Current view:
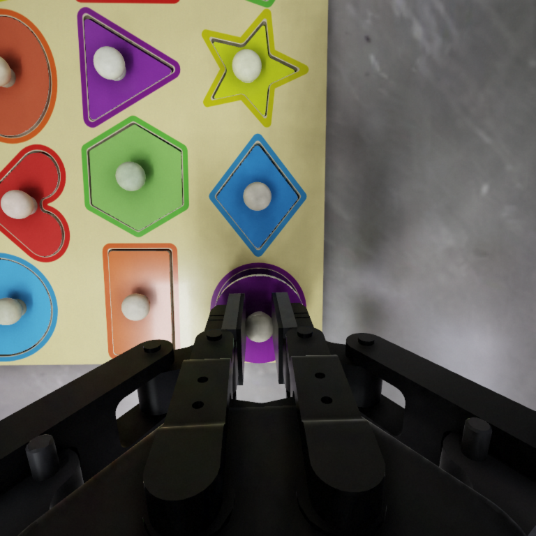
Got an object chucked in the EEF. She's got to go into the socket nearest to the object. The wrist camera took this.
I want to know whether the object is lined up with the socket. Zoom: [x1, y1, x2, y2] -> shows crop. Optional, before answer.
[180, 210, 350, 380]
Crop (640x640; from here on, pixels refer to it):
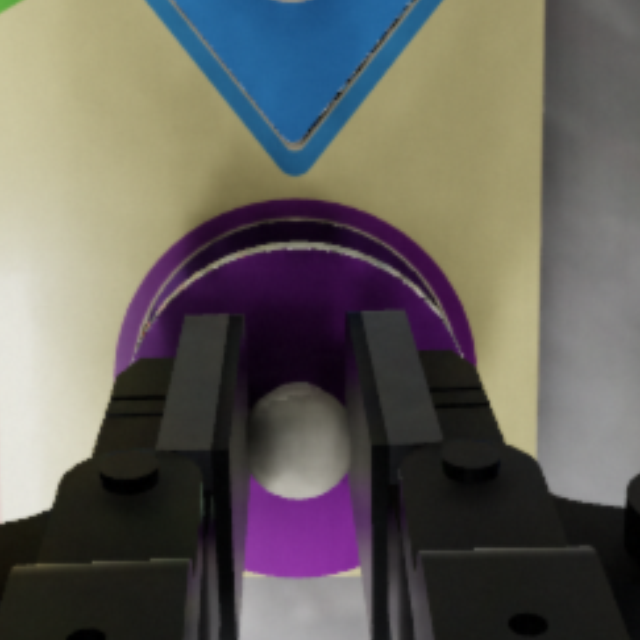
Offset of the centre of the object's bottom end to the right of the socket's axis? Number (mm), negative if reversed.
0
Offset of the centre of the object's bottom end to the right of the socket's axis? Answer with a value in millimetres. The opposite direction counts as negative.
0
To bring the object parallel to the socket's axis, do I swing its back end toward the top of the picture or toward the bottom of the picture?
Up
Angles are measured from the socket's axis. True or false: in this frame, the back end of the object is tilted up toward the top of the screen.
False
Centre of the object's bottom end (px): x=298, y=408
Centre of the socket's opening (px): x=296, y=379
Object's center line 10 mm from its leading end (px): x=298, y=438
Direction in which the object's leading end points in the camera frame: [-0.02, -0.22, 0.98]
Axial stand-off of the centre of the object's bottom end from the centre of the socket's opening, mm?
Hard to tell when looking along the axis: roughly 8 to 28 mm. A look from the side would help.
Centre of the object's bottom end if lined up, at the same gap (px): x=295, y=411
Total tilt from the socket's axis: 5°
